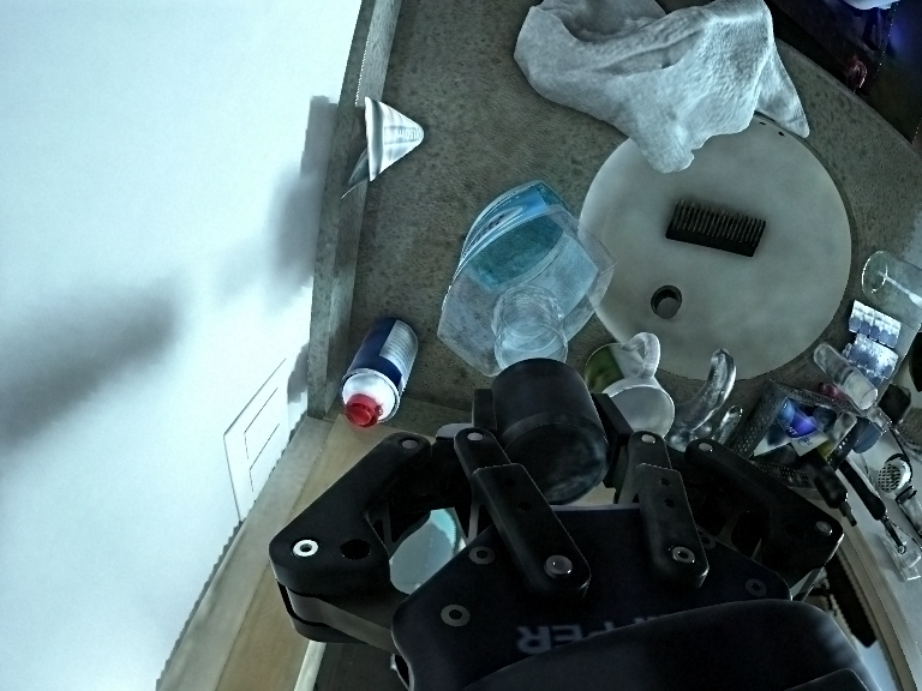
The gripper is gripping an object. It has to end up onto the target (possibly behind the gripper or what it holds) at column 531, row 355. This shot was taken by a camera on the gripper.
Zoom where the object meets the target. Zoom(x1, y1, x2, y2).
zoom(380, 270, 670, 560)
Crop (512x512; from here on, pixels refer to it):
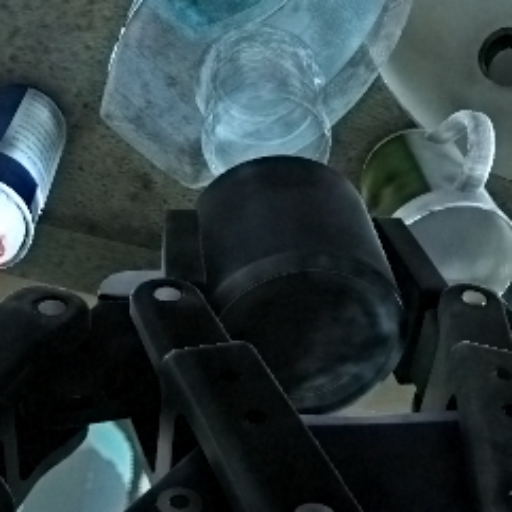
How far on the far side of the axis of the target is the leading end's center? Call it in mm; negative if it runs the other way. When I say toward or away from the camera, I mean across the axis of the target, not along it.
0
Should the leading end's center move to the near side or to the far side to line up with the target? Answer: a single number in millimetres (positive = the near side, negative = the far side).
0
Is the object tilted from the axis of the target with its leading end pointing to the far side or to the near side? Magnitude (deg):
5° to the far side
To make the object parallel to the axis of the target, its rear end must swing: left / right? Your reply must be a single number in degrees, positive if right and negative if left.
-4
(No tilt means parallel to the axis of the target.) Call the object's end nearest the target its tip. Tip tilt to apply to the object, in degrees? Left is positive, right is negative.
-4°
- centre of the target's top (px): [267, 151]
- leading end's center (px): [277, 235]
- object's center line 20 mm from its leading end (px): [289, 282]
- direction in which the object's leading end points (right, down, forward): [0.03, -0.38, 0.92]
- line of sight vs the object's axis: 31°
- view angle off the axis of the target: 30°
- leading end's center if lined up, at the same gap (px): [277, 234]
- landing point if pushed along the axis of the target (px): [268, 151]
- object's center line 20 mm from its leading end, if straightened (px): [283, 290]
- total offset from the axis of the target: 0 mm
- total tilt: 7°
